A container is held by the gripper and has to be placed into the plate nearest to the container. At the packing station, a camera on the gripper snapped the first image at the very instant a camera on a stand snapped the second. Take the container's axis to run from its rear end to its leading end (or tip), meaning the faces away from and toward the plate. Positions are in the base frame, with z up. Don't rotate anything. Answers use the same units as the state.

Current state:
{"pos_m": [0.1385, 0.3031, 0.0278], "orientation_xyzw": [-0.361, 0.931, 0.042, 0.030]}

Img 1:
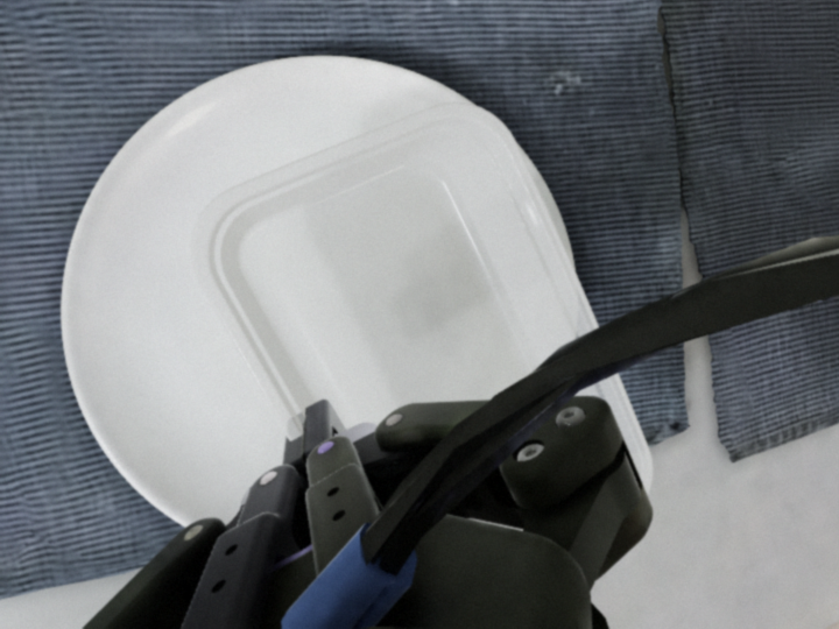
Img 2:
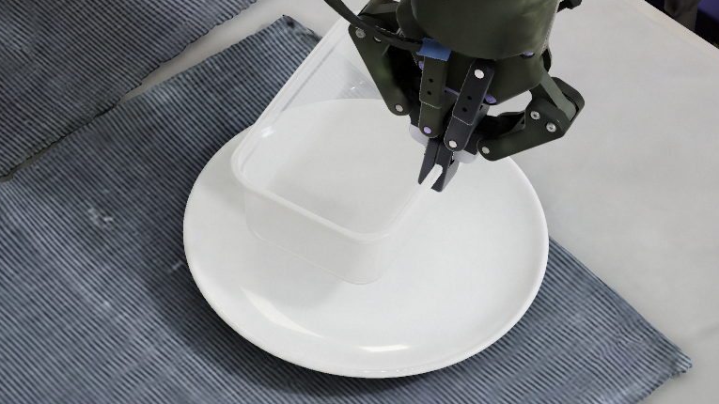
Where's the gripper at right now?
[0.1385, 0.3031, 0.0278]
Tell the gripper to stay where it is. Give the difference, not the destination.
[0.0000, 0.0000, 0.0000]
